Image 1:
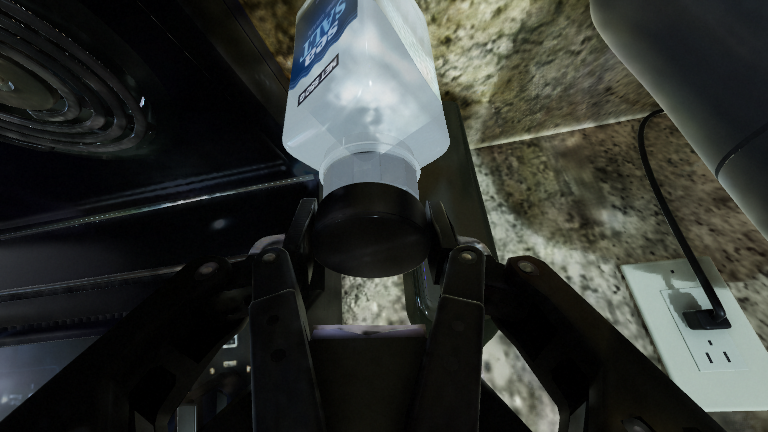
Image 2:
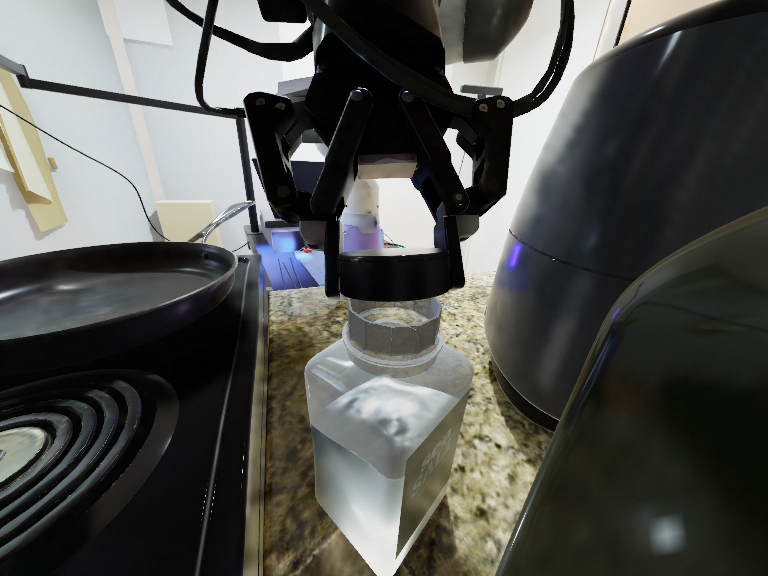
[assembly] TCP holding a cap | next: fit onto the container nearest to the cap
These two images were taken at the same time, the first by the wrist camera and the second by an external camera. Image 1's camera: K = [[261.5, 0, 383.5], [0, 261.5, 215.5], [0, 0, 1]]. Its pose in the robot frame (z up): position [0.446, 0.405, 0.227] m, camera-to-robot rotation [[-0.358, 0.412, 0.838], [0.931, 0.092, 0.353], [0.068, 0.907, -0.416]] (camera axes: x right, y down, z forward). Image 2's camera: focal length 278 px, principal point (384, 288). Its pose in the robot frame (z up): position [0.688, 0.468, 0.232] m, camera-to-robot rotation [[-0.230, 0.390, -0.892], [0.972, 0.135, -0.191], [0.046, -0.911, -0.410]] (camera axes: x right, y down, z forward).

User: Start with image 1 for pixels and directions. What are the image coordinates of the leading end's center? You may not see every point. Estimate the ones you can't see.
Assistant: (371, 220)
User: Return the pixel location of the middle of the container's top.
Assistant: (372, 207)
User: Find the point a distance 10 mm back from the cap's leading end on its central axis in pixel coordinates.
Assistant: (371, 237)
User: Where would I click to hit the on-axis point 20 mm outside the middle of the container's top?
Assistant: (374, 243)
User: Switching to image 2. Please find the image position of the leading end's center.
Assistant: (394, 288)
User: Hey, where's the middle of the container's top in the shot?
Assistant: (394, 301)
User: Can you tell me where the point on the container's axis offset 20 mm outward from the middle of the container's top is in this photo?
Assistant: (397, 265)
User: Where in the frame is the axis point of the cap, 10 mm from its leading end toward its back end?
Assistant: (393, 269)
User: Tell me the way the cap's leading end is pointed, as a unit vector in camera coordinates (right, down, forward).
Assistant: [0.04, 0.98, 0.20]
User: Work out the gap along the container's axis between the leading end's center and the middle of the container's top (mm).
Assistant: 7.7
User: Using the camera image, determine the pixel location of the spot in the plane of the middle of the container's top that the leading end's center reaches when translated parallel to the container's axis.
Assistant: (393, 302)
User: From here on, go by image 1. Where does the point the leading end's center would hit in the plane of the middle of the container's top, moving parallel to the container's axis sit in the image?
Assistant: (371, 207)
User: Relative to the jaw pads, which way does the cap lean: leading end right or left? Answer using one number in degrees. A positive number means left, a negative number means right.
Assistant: 0
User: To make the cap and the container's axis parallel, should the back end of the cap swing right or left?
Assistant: right
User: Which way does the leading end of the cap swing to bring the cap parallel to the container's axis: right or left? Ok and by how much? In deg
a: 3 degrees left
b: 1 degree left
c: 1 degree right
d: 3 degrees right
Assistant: a
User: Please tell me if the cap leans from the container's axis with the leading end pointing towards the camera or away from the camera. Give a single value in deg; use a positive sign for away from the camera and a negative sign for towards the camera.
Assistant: 13
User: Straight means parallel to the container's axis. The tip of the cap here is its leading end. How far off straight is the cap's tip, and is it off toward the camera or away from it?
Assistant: 13°, away from the camera
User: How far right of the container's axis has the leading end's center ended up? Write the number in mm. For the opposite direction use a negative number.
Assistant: -0.5
